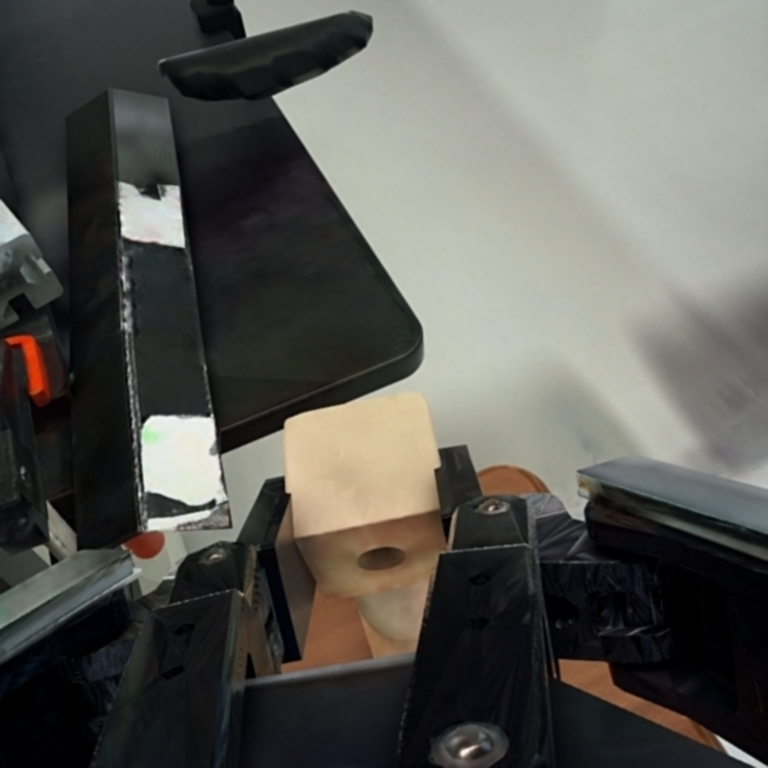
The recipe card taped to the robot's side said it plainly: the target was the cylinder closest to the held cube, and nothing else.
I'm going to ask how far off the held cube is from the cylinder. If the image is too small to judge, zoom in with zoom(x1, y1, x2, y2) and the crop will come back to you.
zoom(240, 360, 540, 660)
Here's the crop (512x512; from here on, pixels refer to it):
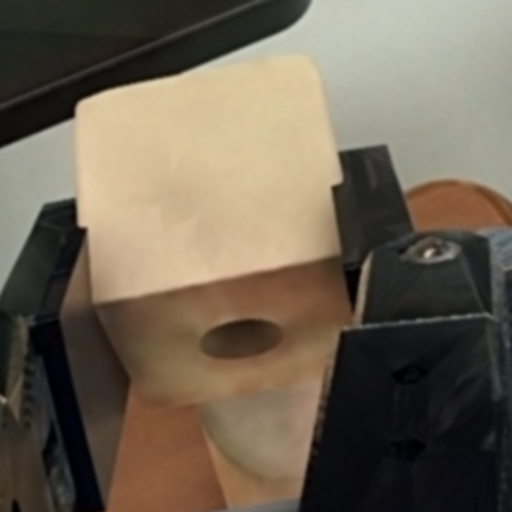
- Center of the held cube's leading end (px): (247, 291)
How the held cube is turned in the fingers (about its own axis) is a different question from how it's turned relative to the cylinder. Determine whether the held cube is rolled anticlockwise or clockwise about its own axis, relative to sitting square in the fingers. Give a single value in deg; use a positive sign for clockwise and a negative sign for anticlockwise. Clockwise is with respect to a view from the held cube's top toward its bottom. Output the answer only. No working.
-1
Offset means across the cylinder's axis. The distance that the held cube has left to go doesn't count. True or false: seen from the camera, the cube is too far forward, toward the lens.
False
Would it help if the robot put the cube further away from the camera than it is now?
No
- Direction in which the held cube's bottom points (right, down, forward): [0.16, 0.60, 0.78]
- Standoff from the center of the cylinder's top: 23 mm
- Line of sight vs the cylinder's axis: 23 degrees
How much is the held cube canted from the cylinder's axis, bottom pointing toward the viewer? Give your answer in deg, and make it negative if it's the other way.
1
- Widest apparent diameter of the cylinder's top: 205 px
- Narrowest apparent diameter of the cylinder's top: 194 px
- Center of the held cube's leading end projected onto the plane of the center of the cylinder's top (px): (260, 364)
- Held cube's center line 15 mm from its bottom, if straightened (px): (236, 234)
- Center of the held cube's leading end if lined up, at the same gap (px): (284, 306)
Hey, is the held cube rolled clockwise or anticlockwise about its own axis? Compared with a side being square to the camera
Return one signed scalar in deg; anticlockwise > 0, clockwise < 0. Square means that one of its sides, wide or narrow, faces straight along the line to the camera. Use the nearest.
-10
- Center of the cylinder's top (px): (295, 378)
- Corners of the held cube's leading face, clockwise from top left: (126, 220), (342, 178), (381, 370), (142, 415)
